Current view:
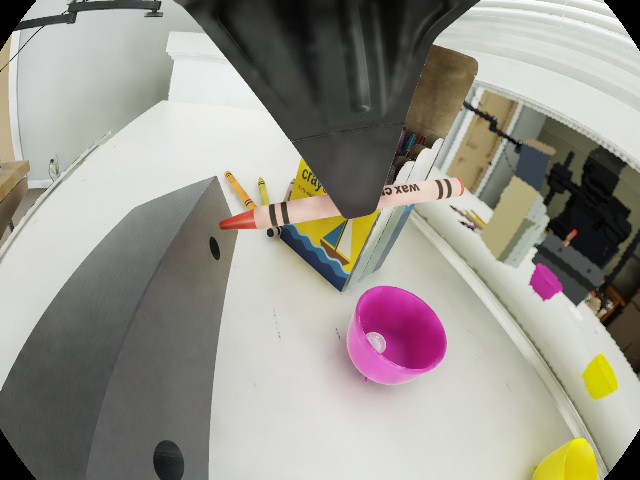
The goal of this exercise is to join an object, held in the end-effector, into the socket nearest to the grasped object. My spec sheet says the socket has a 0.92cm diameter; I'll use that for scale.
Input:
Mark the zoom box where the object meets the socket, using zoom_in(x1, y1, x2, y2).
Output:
zoom_in(160, 140, 320, 300)
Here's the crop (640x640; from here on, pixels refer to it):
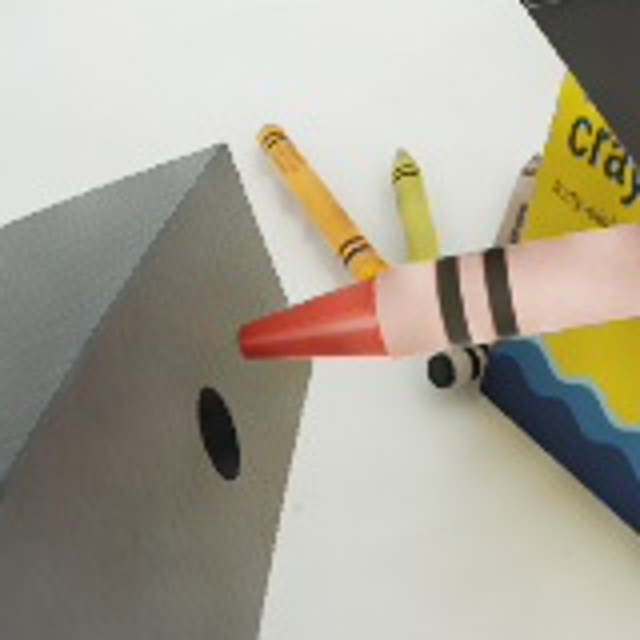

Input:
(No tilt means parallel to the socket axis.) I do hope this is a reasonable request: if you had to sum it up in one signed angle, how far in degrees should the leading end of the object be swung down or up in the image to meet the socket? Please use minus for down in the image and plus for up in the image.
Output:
-5°

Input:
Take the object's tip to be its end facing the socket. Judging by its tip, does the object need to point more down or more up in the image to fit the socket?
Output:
down

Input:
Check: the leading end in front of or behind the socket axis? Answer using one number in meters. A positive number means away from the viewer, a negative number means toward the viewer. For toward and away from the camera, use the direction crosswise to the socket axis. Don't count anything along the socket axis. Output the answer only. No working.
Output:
-0.0044

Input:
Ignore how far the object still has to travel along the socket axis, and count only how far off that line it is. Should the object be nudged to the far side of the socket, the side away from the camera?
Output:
Yes

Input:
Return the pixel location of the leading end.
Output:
(241, 342)

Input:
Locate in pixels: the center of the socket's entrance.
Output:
(219, 433)

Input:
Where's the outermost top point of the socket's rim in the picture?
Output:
(205, 385)

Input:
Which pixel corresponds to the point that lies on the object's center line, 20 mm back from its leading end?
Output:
(461, 300)

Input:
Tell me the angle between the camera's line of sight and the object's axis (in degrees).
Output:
72

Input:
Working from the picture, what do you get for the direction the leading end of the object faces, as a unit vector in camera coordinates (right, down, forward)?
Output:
[-0.98, 0.18, -0.06]

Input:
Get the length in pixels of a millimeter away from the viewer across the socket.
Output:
3.8

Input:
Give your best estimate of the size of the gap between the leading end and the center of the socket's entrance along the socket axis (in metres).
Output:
0.0062

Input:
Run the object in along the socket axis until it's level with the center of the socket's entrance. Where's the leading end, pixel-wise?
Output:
(180, 361)

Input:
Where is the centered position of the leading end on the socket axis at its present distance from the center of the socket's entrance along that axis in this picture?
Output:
(278, 416)

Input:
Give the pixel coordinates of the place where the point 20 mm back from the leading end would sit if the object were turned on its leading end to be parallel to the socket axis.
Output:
(456, 279)

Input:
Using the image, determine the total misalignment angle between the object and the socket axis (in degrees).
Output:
5
